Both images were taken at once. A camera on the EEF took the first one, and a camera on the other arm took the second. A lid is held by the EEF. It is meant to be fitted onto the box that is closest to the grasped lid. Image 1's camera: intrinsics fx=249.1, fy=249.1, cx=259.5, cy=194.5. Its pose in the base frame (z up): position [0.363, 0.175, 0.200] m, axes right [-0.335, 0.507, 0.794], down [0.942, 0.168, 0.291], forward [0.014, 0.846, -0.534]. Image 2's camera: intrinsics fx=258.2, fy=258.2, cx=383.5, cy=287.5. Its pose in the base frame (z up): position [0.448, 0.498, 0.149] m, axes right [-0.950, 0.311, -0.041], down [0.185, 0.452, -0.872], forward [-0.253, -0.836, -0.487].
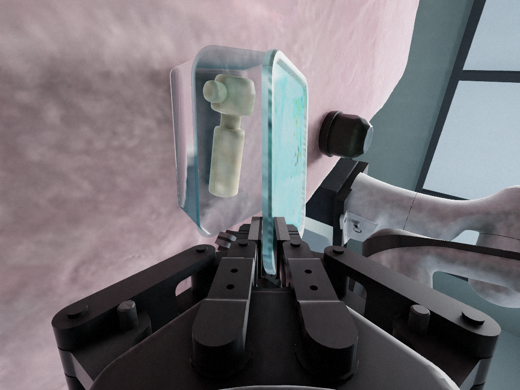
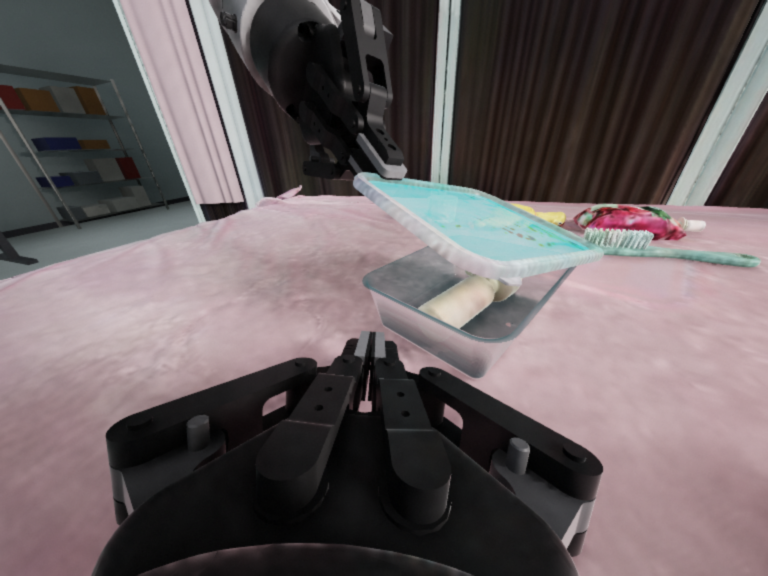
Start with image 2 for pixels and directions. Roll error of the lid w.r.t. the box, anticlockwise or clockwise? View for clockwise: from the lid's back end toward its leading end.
Clockwise
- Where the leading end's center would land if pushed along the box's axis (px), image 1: (249, 155)
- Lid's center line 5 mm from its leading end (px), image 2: (484, 213)
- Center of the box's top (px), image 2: (472, 268)
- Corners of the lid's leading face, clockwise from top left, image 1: (258, 29), (303, 81), (300, 231), (262, 288)
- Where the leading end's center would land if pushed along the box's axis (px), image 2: (473, 274)
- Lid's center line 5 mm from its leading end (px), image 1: (292, 165)
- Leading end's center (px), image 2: (481, 221)
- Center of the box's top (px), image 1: (245, 145)
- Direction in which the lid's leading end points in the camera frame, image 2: [-0.27, 0.79, 0.55]
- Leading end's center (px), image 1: (286, 164)
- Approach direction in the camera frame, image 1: [-0.79, -0.29, 0.53]
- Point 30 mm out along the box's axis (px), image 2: (477, 230)

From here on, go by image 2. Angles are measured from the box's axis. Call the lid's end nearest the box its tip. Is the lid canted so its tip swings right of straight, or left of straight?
Left

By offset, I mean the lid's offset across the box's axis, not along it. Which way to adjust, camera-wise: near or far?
Far.

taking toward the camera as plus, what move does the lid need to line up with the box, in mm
-11 mm

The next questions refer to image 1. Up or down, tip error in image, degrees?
Down 13°
